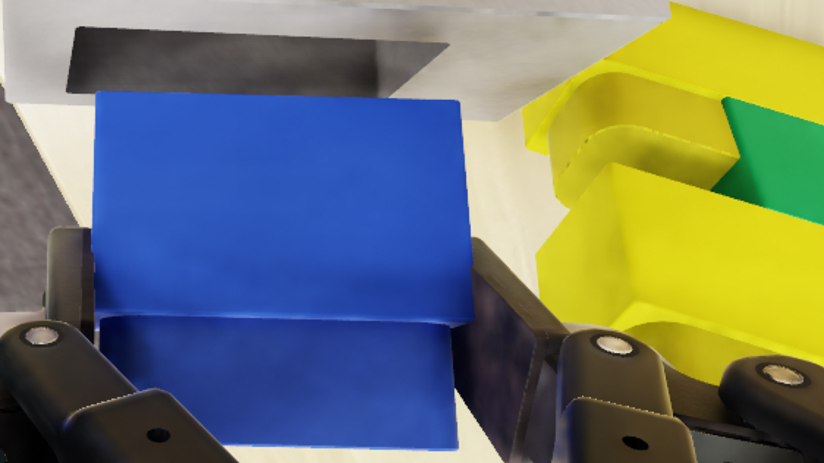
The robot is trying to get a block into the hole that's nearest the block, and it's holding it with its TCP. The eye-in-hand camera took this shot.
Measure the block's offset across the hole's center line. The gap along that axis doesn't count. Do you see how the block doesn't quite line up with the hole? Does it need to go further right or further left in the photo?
It needs to go further left.
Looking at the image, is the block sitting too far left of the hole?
No
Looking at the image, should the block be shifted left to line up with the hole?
Yes
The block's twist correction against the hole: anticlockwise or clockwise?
The twist correction is clockwise.
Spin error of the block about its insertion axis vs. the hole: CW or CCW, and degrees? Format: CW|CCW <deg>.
CCW 5
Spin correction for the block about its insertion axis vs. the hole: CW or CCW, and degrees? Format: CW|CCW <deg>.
CW 5
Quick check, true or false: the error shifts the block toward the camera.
False
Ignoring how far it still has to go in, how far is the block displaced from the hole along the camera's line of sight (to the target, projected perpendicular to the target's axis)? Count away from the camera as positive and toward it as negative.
+2 mm
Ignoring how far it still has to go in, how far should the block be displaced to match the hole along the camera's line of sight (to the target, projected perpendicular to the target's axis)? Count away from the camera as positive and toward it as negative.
-2 mm
